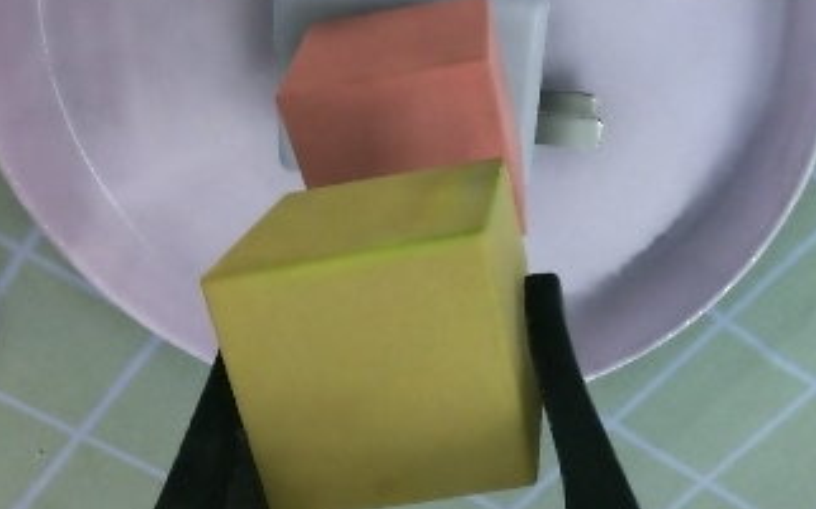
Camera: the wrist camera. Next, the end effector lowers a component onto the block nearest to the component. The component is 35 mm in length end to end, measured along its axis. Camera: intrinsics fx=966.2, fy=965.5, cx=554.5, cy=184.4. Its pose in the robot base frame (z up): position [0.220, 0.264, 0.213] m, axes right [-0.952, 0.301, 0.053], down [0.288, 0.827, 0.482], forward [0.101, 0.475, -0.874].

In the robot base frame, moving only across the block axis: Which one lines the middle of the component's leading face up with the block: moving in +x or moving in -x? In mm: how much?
+x, 1 mm

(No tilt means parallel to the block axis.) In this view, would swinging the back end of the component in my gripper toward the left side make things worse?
Yes

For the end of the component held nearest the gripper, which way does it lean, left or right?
left

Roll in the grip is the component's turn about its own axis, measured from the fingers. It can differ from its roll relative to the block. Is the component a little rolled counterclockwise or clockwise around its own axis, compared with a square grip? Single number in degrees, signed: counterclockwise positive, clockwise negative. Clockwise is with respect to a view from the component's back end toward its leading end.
3

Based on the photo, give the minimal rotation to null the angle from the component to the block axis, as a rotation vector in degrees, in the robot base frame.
[-13, 0, 0]

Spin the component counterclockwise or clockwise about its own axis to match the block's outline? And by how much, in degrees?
0°

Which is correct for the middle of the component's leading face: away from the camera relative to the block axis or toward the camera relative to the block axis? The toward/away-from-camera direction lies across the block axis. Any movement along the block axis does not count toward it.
away

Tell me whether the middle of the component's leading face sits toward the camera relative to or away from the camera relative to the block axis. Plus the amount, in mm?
away, 7 mm

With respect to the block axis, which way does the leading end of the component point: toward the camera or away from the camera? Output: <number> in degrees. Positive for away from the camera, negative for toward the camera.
12

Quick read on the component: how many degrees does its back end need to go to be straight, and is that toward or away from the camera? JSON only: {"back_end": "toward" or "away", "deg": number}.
{"back_end": "away", "deg": 12}

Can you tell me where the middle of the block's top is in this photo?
x=406, y=170

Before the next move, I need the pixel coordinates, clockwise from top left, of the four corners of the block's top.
x=271, y=96, x=487, y=56, x=528, y=238, x=333, y=273

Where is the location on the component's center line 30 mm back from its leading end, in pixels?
x=381, y=367

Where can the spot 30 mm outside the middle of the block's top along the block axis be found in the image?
x=389, y=270

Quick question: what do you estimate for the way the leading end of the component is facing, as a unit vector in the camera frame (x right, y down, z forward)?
[0.02, -0.28, 0.96]

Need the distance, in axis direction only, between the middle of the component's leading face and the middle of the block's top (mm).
22 mm

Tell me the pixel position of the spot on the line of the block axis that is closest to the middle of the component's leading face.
x=394, y=238

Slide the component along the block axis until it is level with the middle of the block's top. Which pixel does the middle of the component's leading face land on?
x=427, y=207

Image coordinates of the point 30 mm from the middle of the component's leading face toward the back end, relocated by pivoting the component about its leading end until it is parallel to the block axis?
x=401, y=412

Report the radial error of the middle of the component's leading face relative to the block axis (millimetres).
8 mm
